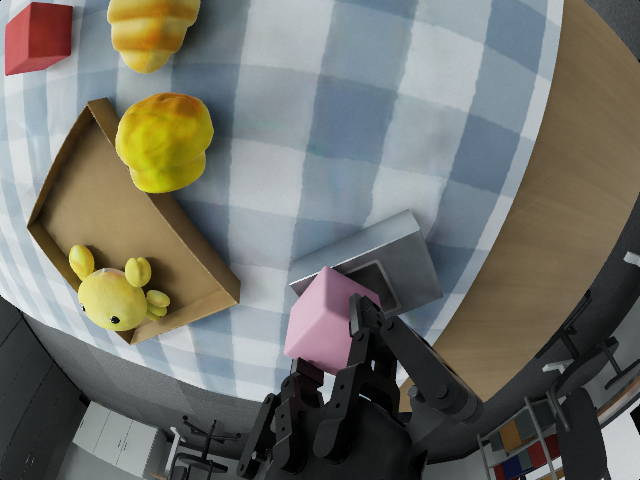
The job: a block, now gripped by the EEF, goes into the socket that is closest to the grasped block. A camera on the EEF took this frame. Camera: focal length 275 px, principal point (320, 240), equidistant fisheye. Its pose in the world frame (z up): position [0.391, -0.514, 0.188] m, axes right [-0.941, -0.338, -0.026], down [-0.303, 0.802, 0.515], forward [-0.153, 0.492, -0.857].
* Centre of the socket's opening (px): (357, 298)
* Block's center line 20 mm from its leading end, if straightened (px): (334, 321)

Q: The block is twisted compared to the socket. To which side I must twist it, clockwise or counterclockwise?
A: Clockwise

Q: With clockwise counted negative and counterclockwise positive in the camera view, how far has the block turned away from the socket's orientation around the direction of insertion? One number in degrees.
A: +28°
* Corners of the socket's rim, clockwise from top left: (313, 287), (376, 262), (398, 306), (342, 327)
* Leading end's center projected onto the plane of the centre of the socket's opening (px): (334, 298)

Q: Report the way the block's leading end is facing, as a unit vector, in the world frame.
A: [-0.04, 0.10, -0.99]
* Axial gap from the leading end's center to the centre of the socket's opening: 4 mm

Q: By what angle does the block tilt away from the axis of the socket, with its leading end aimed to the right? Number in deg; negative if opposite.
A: -1

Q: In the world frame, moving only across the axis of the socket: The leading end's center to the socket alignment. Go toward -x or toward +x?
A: -x
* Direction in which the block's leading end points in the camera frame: [0.03, -0.42, 0.90]

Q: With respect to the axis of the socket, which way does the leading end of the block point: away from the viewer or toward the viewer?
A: Away

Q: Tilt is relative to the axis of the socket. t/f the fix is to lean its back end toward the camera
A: false

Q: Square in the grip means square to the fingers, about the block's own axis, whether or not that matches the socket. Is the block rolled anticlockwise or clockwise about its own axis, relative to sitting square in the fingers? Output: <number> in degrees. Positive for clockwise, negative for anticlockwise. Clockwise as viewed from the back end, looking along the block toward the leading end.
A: -10
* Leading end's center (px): (334, 301)

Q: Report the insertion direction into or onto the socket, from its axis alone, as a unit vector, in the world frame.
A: [0.00, 0.00, -1.00]

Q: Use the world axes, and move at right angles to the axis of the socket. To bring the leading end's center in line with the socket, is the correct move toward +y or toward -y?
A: -y
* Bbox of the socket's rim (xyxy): [313, 262, 398, 327]
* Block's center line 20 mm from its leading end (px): (334, 319)
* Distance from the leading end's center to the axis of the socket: 18 mm
